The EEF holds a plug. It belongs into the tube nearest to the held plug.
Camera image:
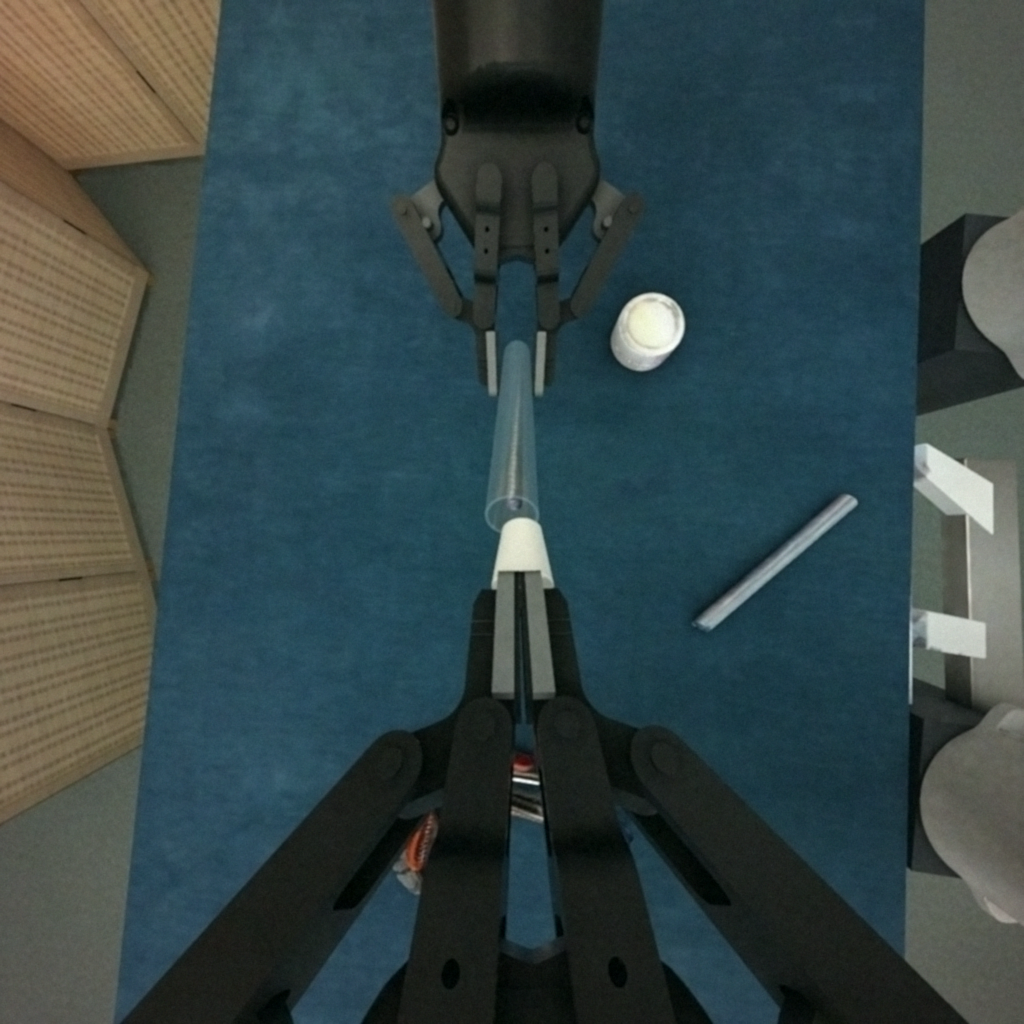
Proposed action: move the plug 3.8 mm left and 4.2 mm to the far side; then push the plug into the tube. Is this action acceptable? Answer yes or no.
No. That move goes the wrong way. Swing the plug's rear end 4.2° to the near side, pivoting on its leading end. Move the plug 3.8 mm left and 4.2 mm to the near side. Then push it straight in.
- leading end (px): (521, 530)
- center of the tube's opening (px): (511, 516)
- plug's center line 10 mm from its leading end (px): (522, 550)
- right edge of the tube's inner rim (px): (536, 517)
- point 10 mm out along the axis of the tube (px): (511, 535)
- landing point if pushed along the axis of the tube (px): (521, 524)
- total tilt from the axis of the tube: 4.2°
